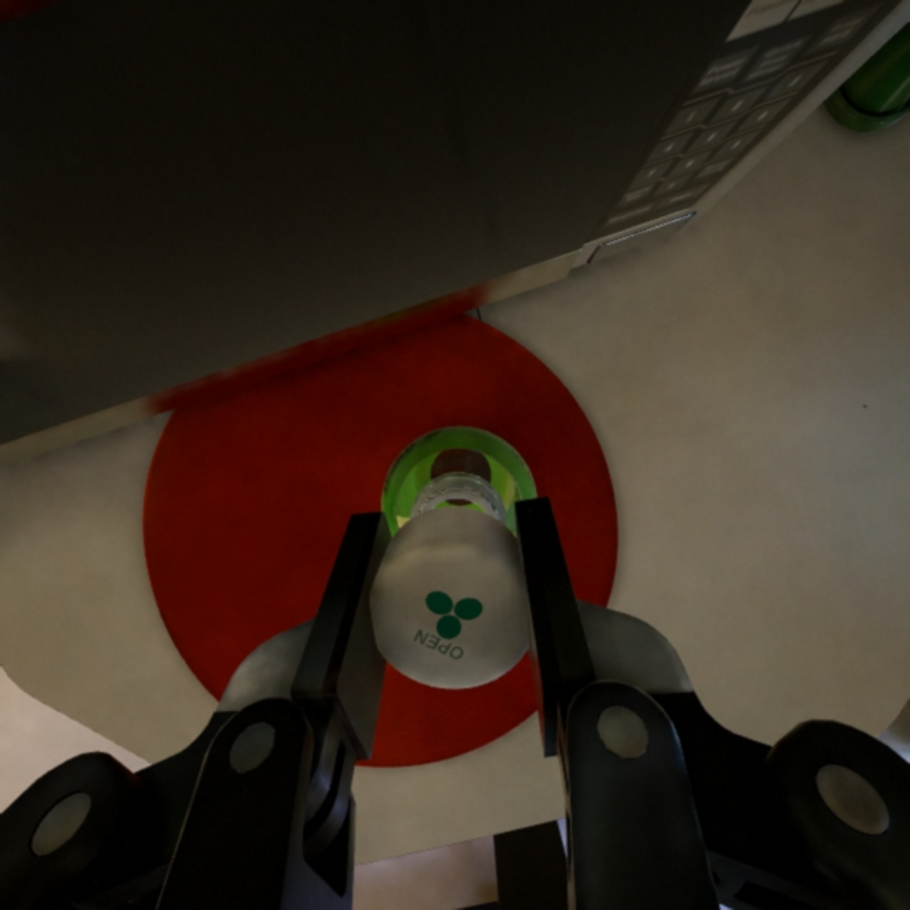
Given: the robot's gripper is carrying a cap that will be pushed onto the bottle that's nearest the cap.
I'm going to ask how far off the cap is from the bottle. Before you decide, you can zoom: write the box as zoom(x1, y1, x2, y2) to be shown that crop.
zoom(350, 420, 600, 670)
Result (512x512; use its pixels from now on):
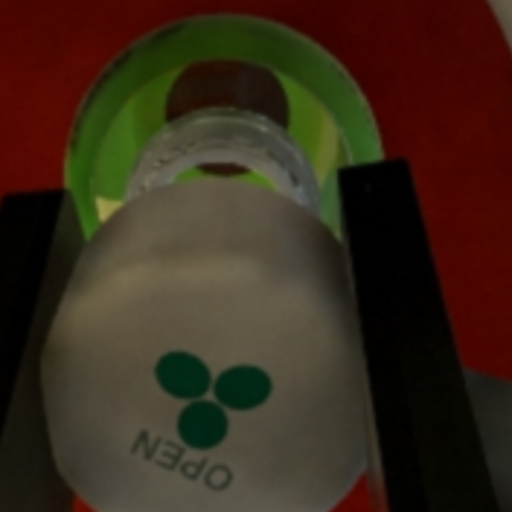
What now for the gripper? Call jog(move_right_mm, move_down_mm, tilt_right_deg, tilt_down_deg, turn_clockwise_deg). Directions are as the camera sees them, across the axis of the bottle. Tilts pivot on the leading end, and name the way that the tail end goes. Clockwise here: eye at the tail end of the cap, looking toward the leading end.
jog(0.1, -0.3, 2, -14, 0)
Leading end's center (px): (215, 307)
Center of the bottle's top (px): (220, 234)
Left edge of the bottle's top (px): (131, 233)
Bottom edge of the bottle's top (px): (220, 322)
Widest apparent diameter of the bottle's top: 177 px
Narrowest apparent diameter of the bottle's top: 172 px
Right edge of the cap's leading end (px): (361, 310)
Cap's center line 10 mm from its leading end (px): (210, 364)
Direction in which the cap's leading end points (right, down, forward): [0.05, -0.27, 0.96]
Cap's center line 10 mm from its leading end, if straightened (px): (213, 340)
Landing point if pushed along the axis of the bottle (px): (219, 236)
